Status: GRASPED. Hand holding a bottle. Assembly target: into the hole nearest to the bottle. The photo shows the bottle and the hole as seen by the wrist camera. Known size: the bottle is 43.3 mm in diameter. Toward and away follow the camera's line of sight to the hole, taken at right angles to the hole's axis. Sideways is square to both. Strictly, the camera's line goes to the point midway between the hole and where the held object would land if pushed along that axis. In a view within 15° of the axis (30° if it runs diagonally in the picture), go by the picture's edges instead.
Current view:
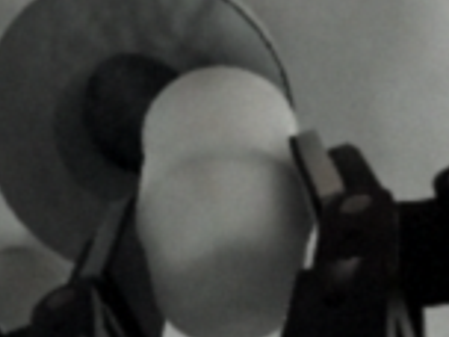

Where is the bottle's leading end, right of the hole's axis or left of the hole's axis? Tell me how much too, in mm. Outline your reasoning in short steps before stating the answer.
Leading end at (219, 138), hole at (128, 132)
Gap along the axis ≈ 5.0 mm
Pushed straight in, it lands at (221, 134)
Its miss has a component of 80.5 px right
Scale that way ≈ 3.43 px/mm
Offset = 80.5 / 3.43 = 23.5 mm
=> right, 23.5 mm

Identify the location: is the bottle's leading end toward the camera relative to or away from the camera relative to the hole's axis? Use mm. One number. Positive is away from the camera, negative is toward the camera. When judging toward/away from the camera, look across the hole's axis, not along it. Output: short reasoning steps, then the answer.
Leading end at (219, 138), hole at (128, 132)
Gap along the axis ≈ 5.0 mm
Pushed straight in, it lands at (221, 134)
Its miss has a component of 45.8 px toward the camera
Scale that way ≈ 3.29 px/mm
Offset = 45.8 / 3.29 = 13.9 mm
=> -13.9

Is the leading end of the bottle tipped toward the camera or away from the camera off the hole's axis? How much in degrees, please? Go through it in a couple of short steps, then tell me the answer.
Leading end at (219, 138)
50 mm back along its center line: (226, 241)
If it were straight, that would be at (203, 199)
The difference has a component of 27.5 px away from the camera
At about 4.57 px/mm, that's 27.5 / 4.57 = 6.0 mm
Its back end leans asin(6.0 / 50) = 7° that way, so its leading end points toward the camera
=> toward, 7 degrees

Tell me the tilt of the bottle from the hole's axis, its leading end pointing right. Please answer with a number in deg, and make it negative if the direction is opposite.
-10
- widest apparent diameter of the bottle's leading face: 153 px
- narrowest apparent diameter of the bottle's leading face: 138 px
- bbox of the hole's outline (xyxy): [53, 54, 207, 206]
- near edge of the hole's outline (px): (167, 64)
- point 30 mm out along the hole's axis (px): (102, 160)
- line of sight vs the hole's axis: 18 degrees
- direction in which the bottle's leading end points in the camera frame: [0.03, -0.33, 0.94]
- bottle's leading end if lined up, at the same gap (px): (124, 136)
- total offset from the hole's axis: 27.3 mm
